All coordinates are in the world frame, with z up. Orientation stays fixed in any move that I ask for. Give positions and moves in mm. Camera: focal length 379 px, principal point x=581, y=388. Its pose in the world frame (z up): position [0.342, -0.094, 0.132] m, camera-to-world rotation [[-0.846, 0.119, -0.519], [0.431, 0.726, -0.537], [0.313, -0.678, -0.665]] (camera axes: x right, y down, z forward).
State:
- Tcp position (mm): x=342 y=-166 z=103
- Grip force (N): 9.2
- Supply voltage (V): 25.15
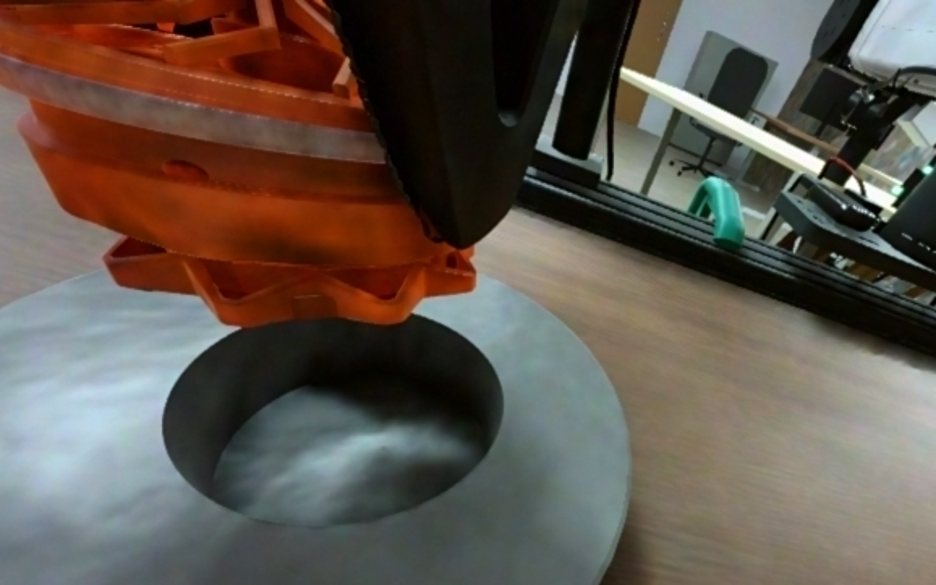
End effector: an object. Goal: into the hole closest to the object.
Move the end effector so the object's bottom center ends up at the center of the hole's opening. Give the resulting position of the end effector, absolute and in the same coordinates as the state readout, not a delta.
x=340 y=-153 z=83

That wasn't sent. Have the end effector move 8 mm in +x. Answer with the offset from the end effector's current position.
x=8 y=0 z=0
